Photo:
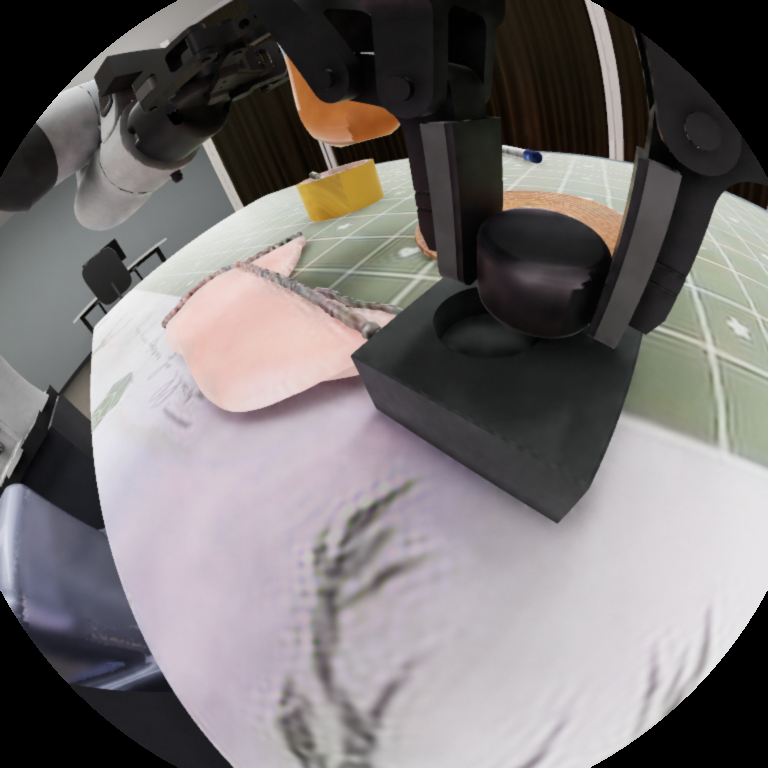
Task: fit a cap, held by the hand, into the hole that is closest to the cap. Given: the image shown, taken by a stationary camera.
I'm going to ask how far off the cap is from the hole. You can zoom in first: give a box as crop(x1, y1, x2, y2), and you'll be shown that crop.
crop(310, 80, 700, 470)
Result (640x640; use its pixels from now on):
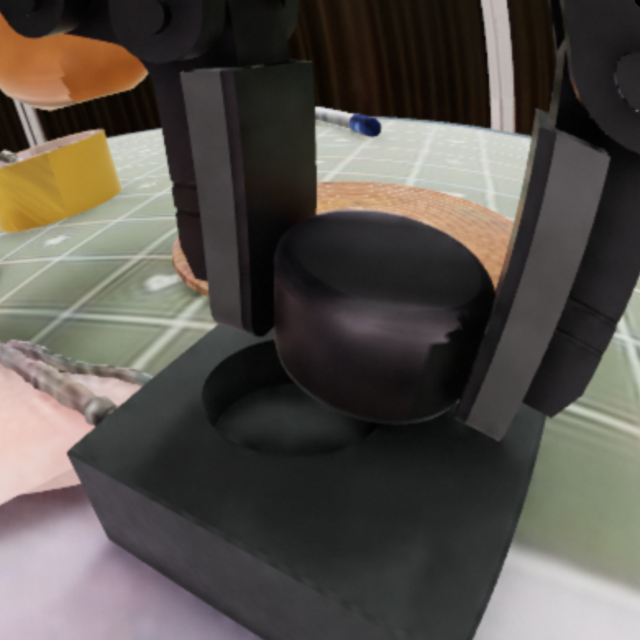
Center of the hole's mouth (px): (295, 388)
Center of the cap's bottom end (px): (372, 355)
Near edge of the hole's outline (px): (287, 456)
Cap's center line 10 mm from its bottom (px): (381, 300)
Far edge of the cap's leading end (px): (366, 299)
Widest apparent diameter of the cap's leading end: 193 px
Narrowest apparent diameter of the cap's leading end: 124 px
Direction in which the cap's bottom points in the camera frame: [0.21, 0.54, 0.82]
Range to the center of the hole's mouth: 8.2 cm
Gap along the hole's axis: 7.3 mm
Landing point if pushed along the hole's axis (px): (369, 393)
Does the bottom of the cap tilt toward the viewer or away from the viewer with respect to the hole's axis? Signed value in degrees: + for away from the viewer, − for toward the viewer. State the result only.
7
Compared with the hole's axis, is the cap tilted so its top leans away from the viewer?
No
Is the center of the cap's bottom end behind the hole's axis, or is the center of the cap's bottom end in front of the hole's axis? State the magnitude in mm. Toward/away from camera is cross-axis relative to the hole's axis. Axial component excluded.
In front, 0.5 mm
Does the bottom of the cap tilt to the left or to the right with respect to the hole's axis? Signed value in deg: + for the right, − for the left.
-6
